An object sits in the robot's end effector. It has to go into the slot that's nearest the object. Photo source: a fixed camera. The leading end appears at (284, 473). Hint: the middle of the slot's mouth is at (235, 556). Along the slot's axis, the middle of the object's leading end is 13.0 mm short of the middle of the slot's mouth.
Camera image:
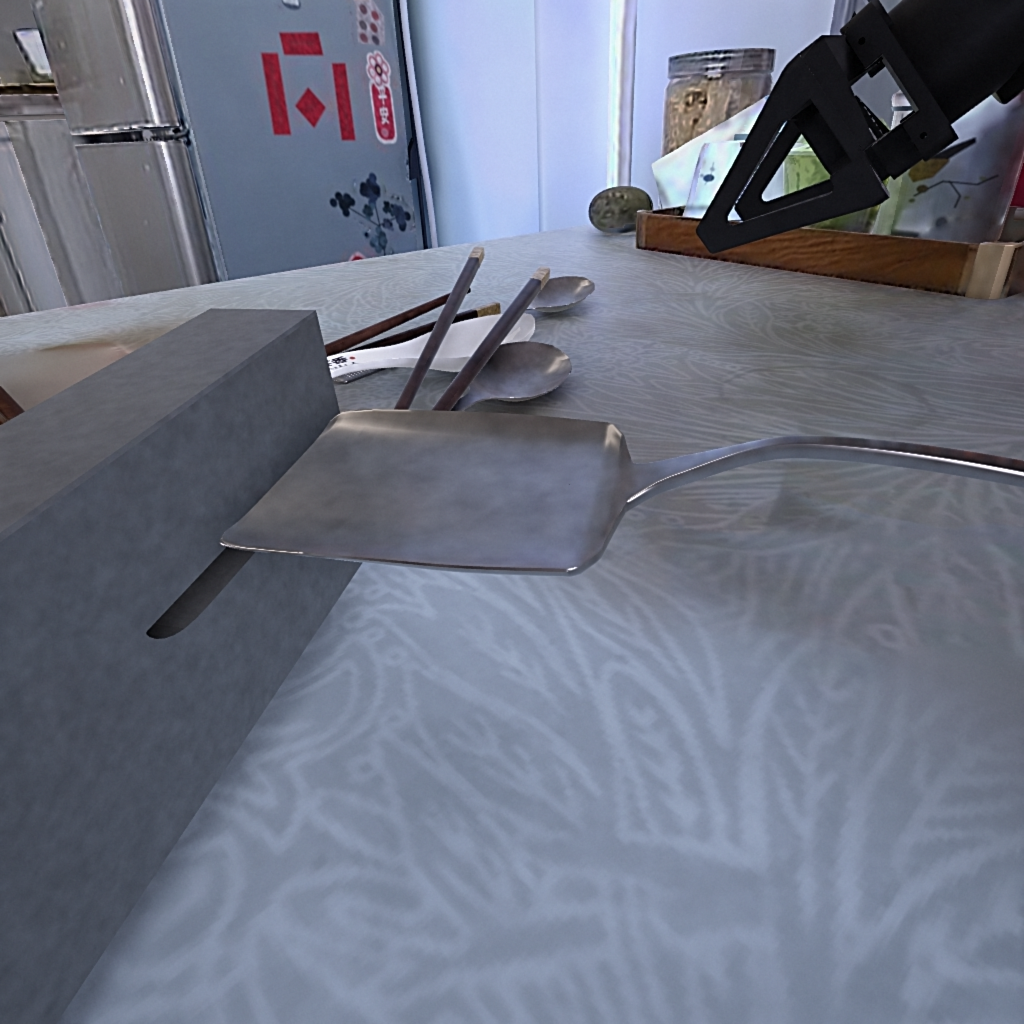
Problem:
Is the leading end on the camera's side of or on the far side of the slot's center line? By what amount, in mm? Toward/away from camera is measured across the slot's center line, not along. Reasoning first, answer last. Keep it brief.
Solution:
Leading end at (284, 473), slot at (235, 556)
Gap along the axis ≈ 13.0 mm
Pushed straight in, it lands at (210, 467)
Its miss has a component of 35.2 px towards the camera
Scale that way ≈ 4.05 px/mm
Offset = 35.2 / 4.05 = 8.7 mm
=> camera's side, 8.7 mm

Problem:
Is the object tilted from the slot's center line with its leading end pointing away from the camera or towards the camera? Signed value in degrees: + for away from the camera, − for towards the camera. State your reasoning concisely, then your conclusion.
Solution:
If it were straight, the object would be seen about 58° from end-on
It's seen about 58° from end-on
Its back end leans 58 - 58 = 0°
=> 0

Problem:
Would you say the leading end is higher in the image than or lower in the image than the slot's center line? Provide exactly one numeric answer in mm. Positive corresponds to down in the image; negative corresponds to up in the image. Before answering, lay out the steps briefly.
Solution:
Leading end at (284, 473), slot at (235, 556)
Gap along the axis ≈ 13.0 mm
Pushed straight in, it lands at (210, 467)
Its miss has a component of 86.3 px up in the image
Scale that way ≈ 6.24 px/mm
Offset = 86.3 / 6.24 = 13.8 mm
=> -13.8

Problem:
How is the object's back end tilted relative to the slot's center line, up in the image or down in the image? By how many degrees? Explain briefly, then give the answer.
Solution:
Leading end at (284, 473)
50 mm back along its center line: (620, 492)
If it were straight, that would be at (619, 500)
The difference has a component of 8.4 px up in the image
At about 7.51 px/mm, that's 8.4 / 7.51 = 1.1 mm
Its back end leans asin(1.1 / 50) = 1° that way, so its leading end points down in the image
=> up, 1 degree
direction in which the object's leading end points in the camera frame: [-0.97, -0.06, 0.23]
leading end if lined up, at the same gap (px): (305, 564)
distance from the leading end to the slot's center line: 16.3 mm
